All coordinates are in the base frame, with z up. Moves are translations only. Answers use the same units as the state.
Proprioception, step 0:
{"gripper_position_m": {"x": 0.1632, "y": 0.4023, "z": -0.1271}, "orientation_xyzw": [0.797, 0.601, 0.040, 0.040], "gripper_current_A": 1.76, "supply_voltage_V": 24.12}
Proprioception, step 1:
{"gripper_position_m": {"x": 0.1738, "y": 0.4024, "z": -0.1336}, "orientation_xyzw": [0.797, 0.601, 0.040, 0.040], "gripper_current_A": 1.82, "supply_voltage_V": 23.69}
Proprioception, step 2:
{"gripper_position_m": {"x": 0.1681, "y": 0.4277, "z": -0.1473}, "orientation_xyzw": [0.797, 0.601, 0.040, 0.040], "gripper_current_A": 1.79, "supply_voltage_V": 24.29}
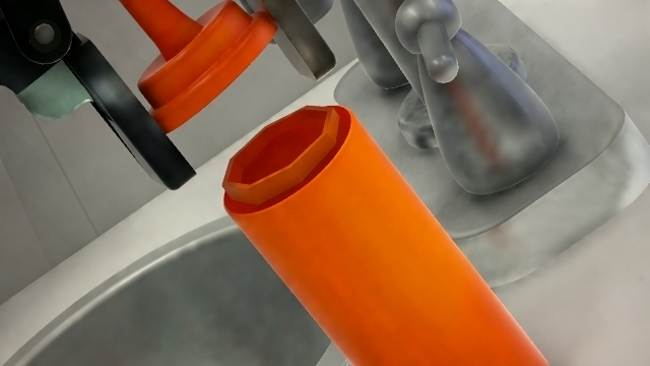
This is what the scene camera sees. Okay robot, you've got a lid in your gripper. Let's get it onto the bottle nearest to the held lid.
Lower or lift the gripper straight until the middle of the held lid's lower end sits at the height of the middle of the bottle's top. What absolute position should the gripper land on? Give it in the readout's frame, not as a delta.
{"x": 0.1681, "y": 0.4277, "z": -0.1658}

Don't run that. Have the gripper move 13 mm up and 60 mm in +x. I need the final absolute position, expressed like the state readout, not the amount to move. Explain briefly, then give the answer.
Now at {"x": 0.1681, "y": 0.4277, "z": -0.1473}
Move by {"x": 0.0600, "y": 0.0000, "z": 0.0130}
x: 0.1681 + 0.0600 = 0.2281
y: 0.4277 + 0.0000 = 0.4277
z: -0.1473 + 0.0130 = -0.1343
Answer: {"x": 0.2281, "y": 0.4277, "z": -0.1343}
